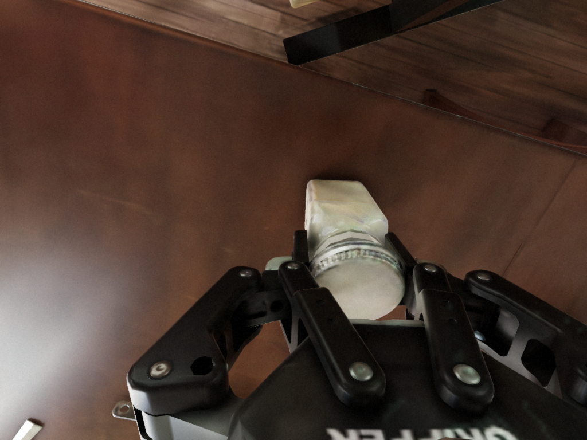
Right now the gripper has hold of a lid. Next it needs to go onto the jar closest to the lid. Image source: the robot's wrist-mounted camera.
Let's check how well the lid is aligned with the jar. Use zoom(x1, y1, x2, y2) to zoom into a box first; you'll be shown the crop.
zoom(280, 190, 430, 340)
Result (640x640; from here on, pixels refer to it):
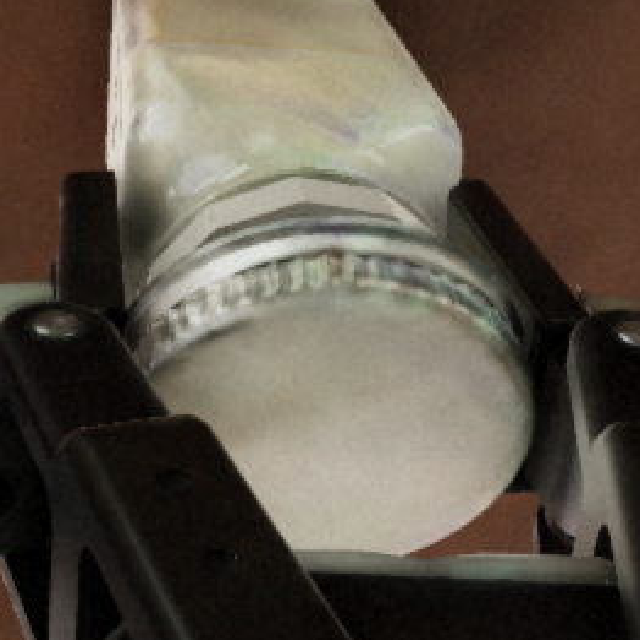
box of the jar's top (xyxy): [138, 204, 478, 498]
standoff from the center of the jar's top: 6 mm
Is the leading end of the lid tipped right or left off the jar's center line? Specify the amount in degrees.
right, 4 degrees
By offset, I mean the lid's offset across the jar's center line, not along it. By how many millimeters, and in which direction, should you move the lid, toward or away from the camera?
2 mm away from the camera
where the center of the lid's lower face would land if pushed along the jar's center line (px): (303, 344)
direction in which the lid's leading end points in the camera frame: [0.02, -0.57, 0.82]
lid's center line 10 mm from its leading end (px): (324, 444)
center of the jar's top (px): (308, 358)
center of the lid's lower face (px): (311, 372)
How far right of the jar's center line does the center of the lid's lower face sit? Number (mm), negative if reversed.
0
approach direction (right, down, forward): [0.02, -0.37, 0.93]
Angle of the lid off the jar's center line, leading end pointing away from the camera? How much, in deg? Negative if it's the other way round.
-12
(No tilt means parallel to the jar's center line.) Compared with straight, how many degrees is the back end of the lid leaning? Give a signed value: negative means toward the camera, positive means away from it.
+12°
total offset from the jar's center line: 2 mm
